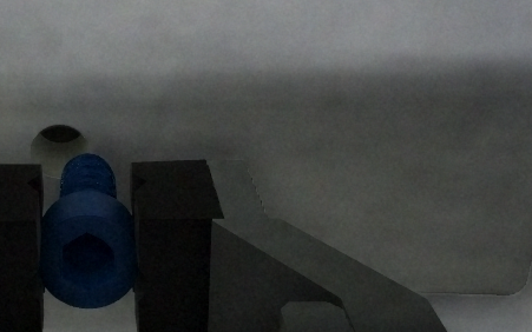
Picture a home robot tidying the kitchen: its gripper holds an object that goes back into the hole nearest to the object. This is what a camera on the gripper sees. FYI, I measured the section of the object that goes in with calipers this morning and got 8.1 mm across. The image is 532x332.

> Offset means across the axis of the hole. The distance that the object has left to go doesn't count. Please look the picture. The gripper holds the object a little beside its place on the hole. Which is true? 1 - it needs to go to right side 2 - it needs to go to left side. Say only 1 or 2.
2
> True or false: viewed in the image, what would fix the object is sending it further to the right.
False
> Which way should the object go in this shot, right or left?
It should go left.
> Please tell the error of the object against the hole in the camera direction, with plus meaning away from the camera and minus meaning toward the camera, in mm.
+2.8 mm
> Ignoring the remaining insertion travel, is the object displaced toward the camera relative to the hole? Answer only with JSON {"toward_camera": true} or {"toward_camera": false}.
{"toward_camera": false}
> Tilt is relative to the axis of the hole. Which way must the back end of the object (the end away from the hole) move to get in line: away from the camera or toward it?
Away from the camera
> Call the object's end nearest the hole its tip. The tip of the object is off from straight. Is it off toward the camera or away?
away
